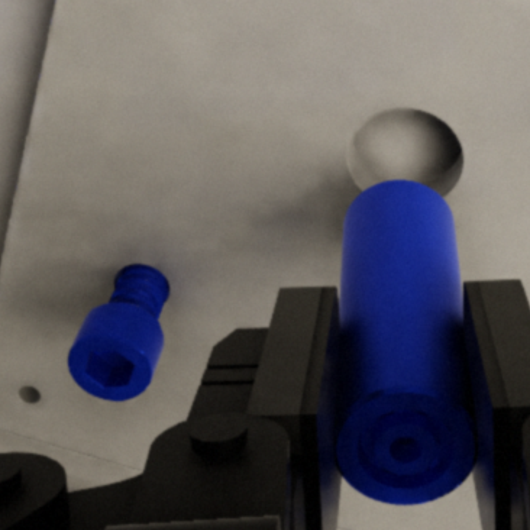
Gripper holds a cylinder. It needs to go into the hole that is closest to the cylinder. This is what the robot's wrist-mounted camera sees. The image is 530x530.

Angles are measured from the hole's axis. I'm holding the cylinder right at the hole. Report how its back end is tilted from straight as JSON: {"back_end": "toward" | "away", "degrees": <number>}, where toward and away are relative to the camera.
{"back_end": "toward", "degrees": 5}
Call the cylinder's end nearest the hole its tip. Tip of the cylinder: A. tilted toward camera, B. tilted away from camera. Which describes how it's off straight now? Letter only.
B
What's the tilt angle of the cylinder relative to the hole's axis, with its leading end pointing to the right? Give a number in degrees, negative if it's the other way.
-4
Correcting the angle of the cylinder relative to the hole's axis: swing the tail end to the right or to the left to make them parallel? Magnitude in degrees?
left, 4 deg
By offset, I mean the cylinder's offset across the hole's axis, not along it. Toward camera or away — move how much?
5.4 mm toward the camera.
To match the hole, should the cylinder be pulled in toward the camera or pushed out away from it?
Pulled in
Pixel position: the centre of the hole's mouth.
x=404, y=159
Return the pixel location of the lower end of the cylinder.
x=398, y=227
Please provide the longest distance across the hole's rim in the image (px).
116 px
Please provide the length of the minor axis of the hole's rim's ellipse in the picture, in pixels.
98 px
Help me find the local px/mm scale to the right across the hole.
6.7
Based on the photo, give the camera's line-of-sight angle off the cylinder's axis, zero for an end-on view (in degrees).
29 deg
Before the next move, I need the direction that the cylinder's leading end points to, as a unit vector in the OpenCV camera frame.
[-0.01, -0.39, 0.92]
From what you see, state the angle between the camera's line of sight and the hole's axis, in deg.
31 deg
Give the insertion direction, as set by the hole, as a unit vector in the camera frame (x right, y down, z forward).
[0.08, -0.47, 0.88]
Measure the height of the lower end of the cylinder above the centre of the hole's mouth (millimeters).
10.1 mm
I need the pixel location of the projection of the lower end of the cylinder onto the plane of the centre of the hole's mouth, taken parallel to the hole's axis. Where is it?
x=403, y=190
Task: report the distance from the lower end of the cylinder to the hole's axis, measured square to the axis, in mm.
5.4 mm
